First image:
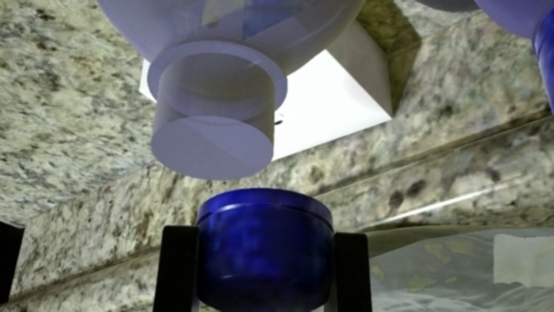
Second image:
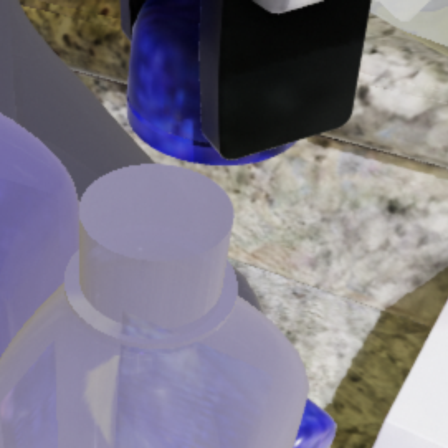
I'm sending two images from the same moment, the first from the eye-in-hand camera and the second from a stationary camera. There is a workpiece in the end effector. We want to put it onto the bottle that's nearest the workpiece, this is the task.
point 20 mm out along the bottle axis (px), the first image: (206, 238)
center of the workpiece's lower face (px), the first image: (265, 219)

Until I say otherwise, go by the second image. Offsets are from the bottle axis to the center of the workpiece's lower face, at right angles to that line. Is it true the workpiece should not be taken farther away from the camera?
Yes

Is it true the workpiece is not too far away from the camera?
No
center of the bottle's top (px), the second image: (155, 208)
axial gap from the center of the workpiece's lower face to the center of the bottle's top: 0.82 cm
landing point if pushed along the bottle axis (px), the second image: (209, 152)
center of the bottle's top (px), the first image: (212, 151)

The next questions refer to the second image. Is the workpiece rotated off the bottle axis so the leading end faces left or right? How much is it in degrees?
left, 1°

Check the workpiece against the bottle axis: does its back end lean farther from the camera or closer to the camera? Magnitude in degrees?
closer, 1°
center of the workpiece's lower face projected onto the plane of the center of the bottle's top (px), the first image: (266, 187)
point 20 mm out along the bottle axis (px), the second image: (164, 105)
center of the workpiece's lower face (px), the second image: (214, 113)
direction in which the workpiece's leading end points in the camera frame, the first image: [0.03, -0.86, 0.51]

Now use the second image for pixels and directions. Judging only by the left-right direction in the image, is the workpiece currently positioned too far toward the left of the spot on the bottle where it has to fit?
No
